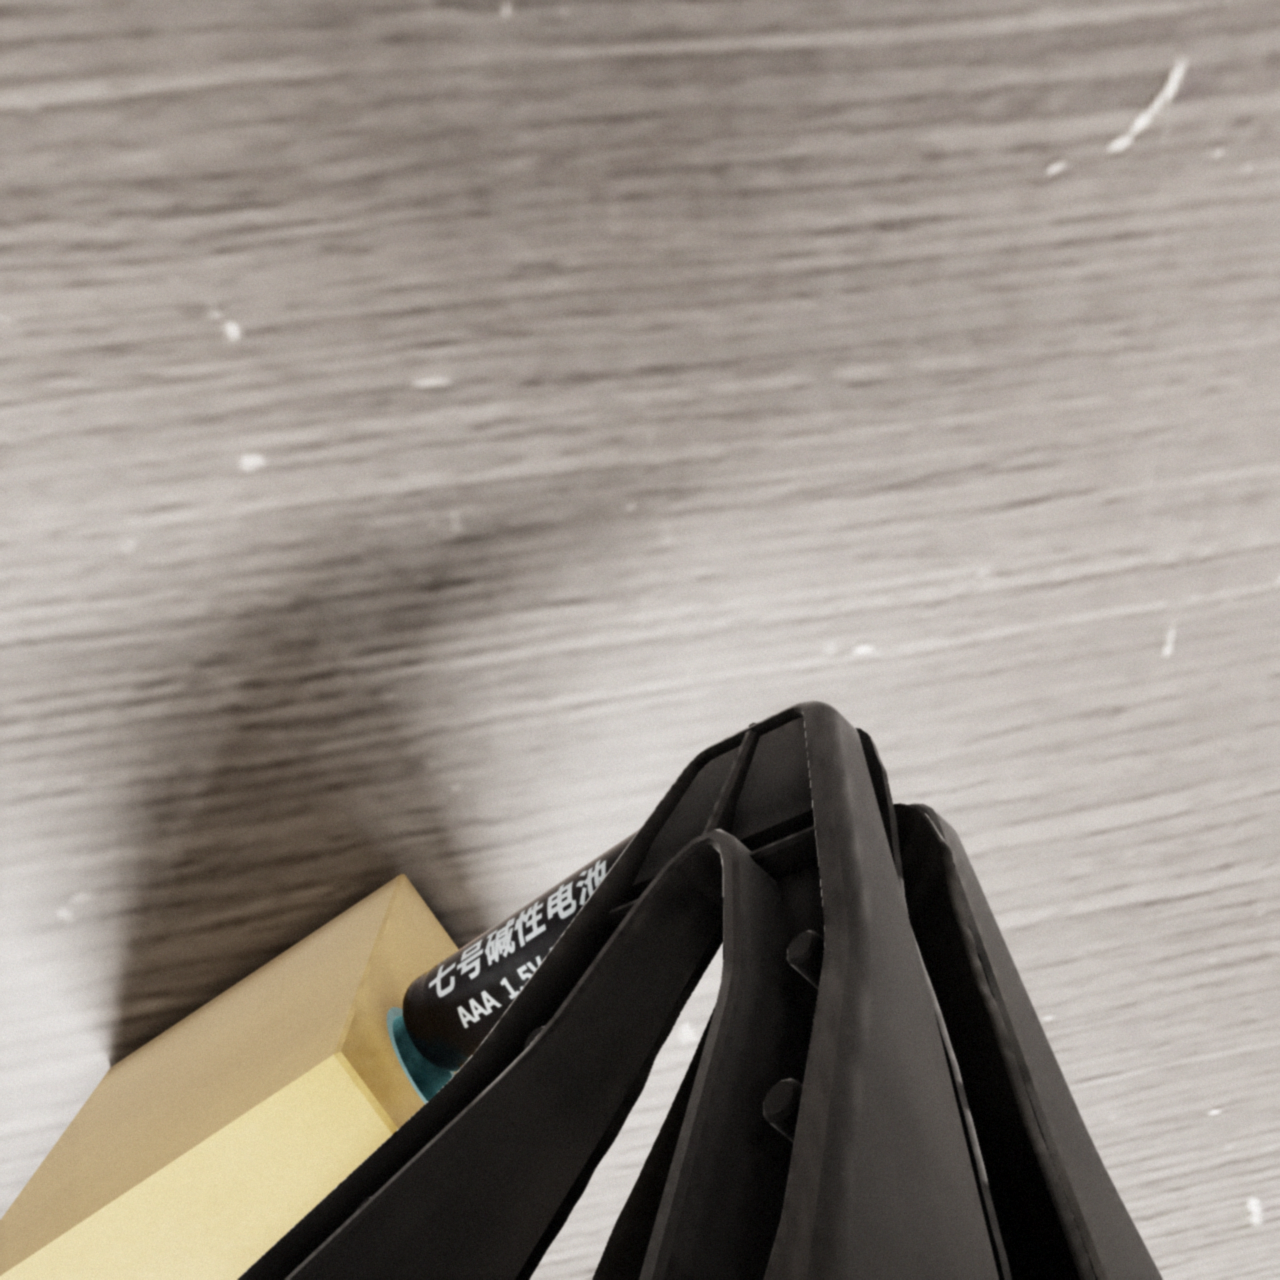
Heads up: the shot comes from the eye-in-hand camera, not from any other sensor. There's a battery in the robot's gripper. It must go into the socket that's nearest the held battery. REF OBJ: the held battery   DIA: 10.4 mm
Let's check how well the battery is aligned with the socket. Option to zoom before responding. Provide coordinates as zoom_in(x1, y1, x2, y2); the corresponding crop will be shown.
zoom_in(310, 870, 590, 1150)
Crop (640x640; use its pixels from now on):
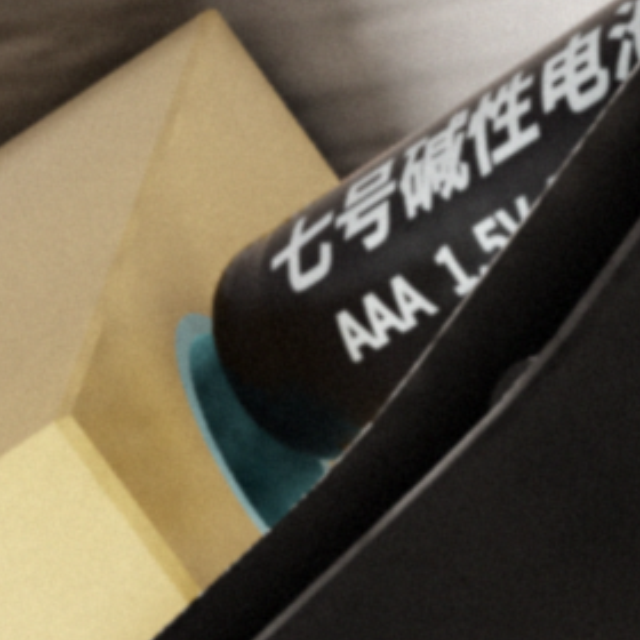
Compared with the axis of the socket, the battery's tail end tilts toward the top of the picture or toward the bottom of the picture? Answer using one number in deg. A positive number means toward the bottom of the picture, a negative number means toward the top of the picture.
1
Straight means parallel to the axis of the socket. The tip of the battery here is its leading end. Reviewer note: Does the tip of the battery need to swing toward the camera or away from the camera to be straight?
The tip needs to swing 26° toward the camera.
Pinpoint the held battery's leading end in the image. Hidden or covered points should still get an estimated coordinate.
(293,355)
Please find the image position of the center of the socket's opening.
(270,455)
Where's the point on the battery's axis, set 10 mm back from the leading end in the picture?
(444,259)
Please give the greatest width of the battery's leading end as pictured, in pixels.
237
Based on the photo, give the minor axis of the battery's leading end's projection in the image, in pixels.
161
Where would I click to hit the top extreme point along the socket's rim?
(198,334)
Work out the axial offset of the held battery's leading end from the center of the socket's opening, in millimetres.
3
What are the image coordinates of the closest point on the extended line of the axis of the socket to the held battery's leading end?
(329,416)
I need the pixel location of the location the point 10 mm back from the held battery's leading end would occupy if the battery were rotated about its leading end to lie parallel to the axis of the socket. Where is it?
(480,231)
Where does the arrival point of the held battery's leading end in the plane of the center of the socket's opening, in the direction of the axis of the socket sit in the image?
(235,394)
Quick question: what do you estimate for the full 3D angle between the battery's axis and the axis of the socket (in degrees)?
26
